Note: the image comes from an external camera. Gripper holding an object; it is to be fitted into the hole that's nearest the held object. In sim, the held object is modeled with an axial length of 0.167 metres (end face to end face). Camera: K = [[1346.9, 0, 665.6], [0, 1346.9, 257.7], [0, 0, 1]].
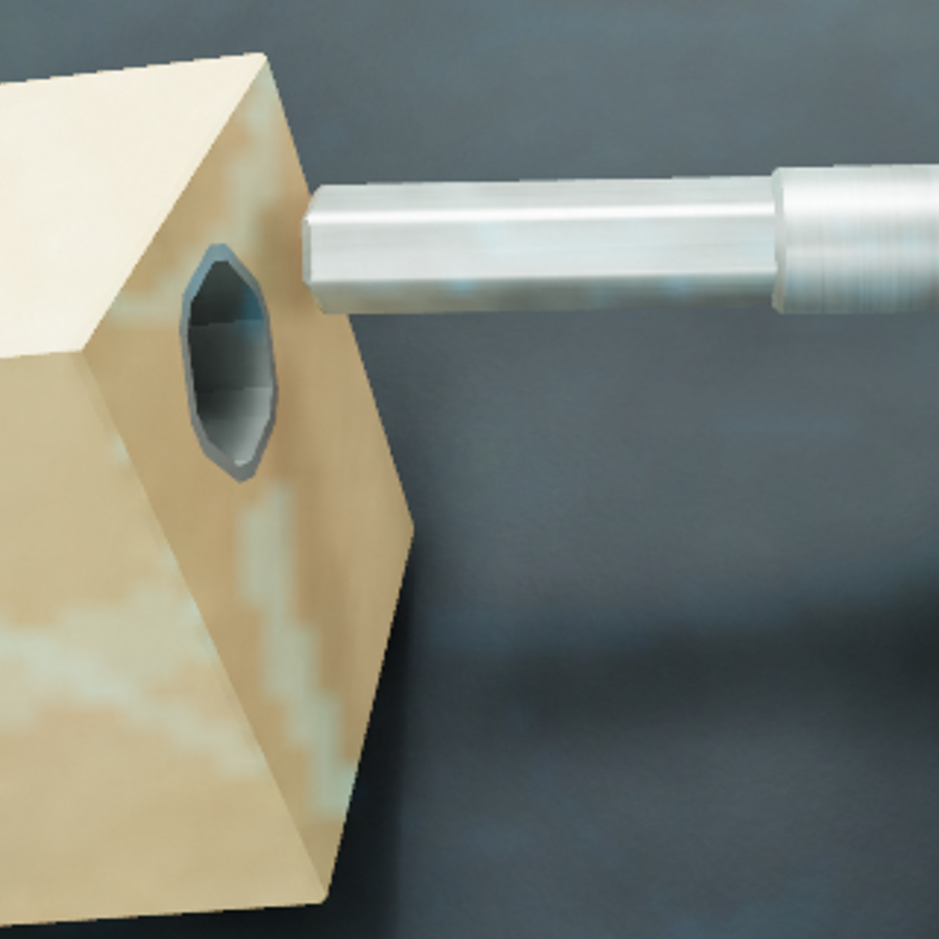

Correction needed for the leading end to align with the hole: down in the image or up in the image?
down

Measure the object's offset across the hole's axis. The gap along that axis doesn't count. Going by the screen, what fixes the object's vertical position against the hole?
Bring it lower

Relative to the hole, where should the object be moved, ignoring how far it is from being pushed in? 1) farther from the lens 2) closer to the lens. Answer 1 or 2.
2

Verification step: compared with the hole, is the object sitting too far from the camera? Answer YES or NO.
YES

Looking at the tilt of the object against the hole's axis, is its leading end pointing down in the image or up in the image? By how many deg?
5 deg up

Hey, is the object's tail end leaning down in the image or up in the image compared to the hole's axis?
down

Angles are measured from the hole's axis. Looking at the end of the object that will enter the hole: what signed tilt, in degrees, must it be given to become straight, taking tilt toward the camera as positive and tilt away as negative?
-4°

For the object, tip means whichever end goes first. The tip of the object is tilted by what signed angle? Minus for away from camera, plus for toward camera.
+4°
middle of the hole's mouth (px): (232, 362)
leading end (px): (315, 250)
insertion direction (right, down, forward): [-0.99, 0.11, 0.08]
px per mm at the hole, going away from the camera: 5.3
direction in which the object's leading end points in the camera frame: [-1.00, 0.02, 0.00]
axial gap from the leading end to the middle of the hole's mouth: 5.0 mm
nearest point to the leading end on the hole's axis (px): (295, 355)
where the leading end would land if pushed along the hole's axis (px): (256, 256)
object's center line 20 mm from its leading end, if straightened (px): (555, 223)
